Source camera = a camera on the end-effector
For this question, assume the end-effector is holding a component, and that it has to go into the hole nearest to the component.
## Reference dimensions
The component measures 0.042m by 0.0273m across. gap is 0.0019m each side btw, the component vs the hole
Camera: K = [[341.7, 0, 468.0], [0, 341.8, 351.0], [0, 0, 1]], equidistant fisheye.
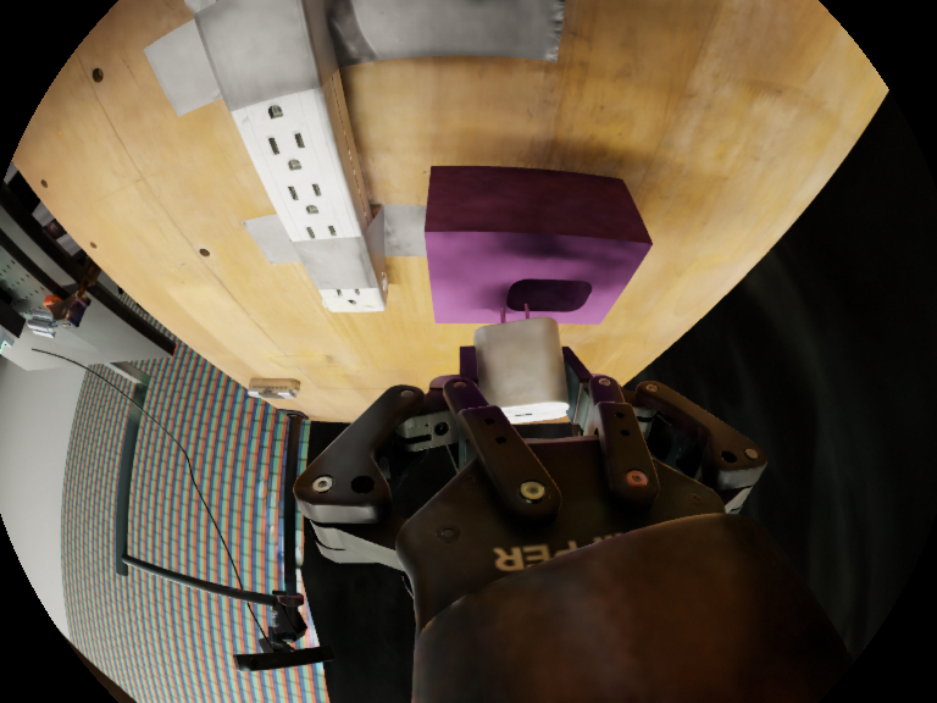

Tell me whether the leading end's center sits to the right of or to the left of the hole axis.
left

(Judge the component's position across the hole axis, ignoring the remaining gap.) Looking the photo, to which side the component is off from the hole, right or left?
Left

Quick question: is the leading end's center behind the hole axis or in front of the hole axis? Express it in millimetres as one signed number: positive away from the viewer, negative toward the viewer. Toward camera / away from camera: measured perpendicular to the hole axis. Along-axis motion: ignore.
-6.4

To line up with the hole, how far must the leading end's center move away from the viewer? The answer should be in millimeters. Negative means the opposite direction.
6.4

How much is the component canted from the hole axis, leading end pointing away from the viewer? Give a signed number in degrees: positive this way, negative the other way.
1.4

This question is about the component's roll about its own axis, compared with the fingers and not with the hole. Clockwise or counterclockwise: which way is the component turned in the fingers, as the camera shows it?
counterclockwise

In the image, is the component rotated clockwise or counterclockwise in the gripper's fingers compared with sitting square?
counterclockwise

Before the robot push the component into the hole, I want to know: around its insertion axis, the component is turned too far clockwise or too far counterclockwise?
Too far counterclockwise

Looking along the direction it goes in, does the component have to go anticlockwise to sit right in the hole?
No

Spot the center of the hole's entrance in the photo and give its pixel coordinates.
[549, 296]

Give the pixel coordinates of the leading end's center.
[514, 307]

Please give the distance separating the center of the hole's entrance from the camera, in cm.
18.9 cm

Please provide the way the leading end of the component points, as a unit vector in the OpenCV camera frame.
[-0.01, -0.89, 0.45]

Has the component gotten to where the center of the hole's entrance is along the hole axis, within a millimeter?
no

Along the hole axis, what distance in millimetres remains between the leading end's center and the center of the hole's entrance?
8.2 mm

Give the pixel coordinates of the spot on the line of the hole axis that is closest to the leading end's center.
[551, 309]

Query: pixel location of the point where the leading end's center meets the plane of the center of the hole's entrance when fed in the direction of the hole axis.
[513, 294]
